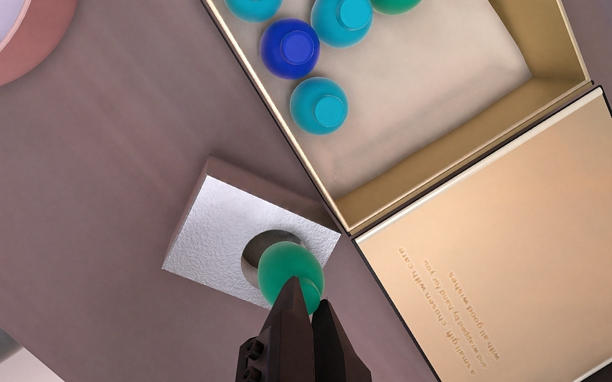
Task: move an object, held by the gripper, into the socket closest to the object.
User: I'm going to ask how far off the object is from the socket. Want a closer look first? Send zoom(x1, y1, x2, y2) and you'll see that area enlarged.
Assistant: zoom(200, 180, 350, 330)
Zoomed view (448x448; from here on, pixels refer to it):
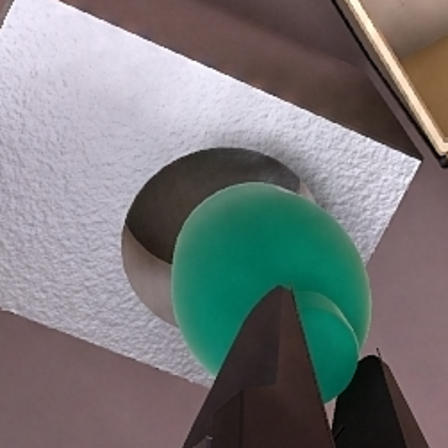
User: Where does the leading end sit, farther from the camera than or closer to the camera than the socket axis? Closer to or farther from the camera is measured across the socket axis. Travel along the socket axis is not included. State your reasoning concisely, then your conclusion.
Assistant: Leading end at (249, 255), socket at (223, 242)
Gap along the axis ≈ 2.3 mm
Pushed straight in, it lands at (247, 249)
Its miss has a component of 12.3 px farther from the camera
Scale that way ≈ 6.11 px/mm
Offset = 12.3 / 6.11 = 2.0 mm
Answer: Farther
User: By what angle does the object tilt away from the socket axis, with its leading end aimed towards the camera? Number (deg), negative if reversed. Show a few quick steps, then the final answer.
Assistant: Leading end at (249, 255)
10 mm back along its center line: (261, 277)
If it were straight, that would be at (257, 282)
The difference has a component of 3.7 px closer to the camera
At about 6.39 px/mm, that's 3.7 / 6.39 = 0.6 mm
Its rear end leans asin(0.6 / 10) = 3° that way, so its leading end points farther from the camera
Answer: -3
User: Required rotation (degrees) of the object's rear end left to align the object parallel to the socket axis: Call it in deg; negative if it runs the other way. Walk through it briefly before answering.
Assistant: Leading end at (249, 255)
10 mm back along its center line: (261, 277)
If it were straight, that would be at (257, 282)
The difference has a component of 6.0 px right
At about 6.99 px/mm, that's 6.0 / 6.99 = 0.9 mm
Its rear end leans asin(0.9 / 10) = 5° that way, so its leading end points left
Answer: 5
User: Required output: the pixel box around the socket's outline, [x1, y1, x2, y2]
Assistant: [121, 147, 322, 335]
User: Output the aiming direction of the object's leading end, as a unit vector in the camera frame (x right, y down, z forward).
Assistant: [-0.22, -0.17, 0.96]
